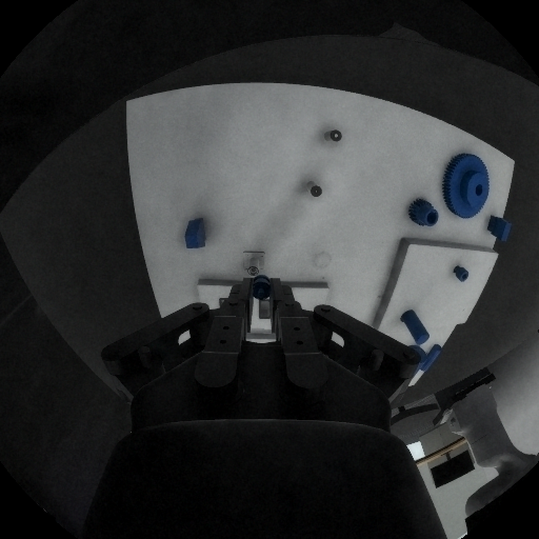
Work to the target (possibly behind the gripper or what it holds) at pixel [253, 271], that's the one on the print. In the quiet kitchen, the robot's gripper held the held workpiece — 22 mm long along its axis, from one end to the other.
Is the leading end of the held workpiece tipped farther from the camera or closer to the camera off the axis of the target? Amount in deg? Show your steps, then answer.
If it were straight, the held workpiece would be seen about 34° from end-on
It's seen about 19° from end-on
Its back end leans 34 - 19 = 15° closer to the camera, so its leading end points farther from the camera
Answer: 15° farther

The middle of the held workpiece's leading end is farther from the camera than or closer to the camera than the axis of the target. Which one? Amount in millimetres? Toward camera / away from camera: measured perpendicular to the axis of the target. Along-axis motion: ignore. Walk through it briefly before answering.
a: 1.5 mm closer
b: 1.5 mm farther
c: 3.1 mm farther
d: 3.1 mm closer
Leading end at (261, 283), target at (253, 271)
Gap along the axis ≈ 11.5 mm
Pushed straight on, it lands at (261, 275)
Its miss has a component of 3.4 px farther from the camera
Scale that way ≈ 1.1 px/mm
Offset = 3.4 / 1.1 = 3.1 mm
Answer: c

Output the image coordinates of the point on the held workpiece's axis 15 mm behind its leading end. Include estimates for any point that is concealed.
(261, 291)

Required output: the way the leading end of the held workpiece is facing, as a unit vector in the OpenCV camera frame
[-0.03, -0.27, 0.96]

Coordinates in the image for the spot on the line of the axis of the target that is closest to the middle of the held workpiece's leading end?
(252, 279)
